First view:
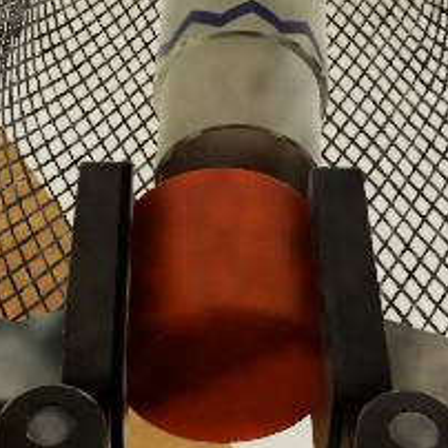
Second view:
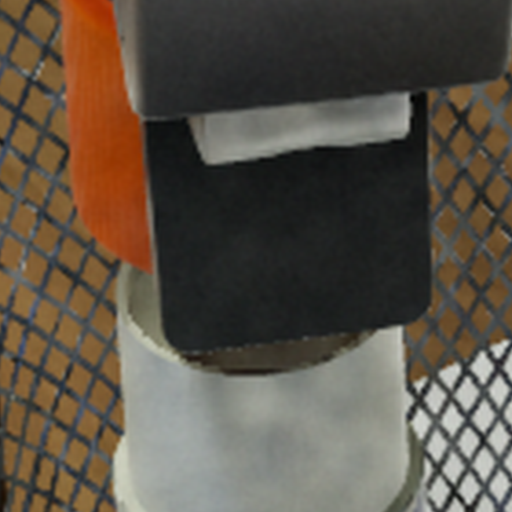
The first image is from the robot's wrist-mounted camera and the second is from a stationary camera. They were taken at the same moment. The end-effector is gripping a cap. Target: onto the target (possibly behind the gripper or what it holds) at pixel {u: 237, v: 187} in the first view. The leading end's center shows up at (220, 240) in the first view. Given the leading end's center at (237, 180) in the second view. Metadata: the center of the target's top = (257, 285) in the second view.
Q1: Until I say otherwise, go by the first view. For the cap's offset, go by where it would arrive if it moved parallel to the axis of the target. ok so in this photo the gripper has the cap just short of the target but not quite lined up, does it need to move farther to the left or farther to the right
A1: farther to the right
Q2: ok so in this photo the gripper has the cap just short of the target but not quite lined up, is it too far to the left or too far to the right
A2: too far to the left
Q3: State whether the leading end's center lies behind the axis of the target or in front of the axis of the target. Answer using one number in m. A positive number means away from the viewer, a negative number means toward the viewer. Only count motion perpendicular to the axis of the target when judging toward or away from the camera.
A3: 0.001
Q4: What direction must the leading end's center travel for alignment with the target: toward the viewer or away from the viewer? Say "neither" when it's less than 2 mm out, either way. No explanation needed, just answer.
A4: neither
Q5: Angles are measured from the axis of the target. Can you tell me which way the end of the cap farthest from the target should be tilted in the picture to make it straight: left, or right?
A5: Left
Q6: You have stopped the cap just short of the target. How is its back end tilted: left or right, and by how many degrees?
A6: Right, 3.3°
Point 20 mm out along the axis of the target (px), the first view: (233, 294)
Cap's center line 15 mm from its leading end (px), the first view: (222, 324)
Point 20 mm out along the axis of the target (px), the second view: (246, 88)
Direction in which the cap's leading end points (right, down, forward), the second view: [0.04, 0.73, 0.68]
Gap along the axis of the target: 0.009 m
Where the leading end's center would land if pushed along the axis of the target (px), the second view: (242, 271)
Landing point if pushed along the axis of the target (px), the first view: (222, 191)
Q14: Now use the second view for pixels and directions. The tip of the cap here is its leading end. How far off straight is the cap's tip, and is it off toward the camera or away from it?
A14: 3.2°, away from the camera
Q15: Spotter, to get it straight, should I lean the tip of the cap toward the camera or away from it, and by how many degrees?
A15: Toward the camera, 3.2°
